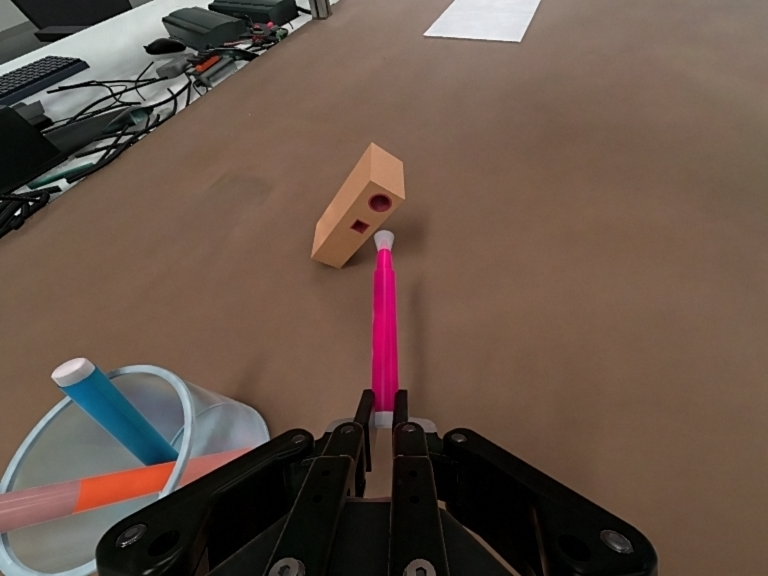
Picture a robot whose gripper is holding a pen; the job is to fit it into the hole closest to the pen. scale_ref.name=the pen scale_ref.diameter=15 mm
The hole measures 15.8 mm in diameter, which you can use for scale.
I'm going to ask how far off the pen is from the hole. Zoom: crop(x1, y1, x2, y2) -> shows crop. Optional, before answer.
crop(310, 170, 470, 330)
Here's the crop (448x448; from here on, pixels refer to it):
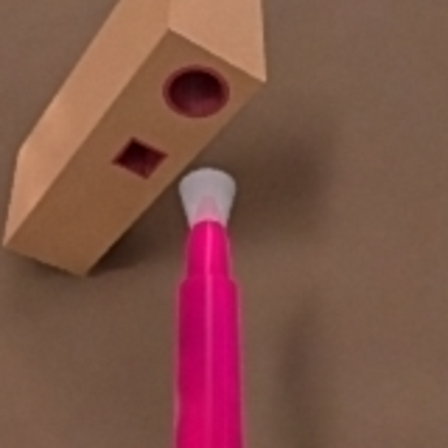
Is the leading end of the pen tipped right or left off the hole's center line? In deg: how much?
0°
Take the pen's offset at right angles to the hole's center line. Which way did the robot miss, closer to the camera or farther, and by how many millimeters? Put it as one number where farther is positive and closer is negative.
+1.6 mm
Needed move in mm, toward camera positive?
1.6 mm
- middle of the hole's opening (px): [196, 92]
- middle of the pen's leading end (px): [207, 183]
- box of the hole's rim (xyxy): [168, 70, 223, 113]
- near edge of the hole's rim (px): [196, 70]
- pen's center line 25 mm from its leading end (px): [208, 258]
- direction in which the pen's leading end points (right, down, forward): [0.00, -0.85, 0.52]
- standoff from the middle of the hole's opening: 33.5 mm
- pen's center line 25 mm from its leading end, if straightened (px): [207, 257]
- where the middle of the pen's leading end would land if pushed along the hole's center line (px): [207, 97]
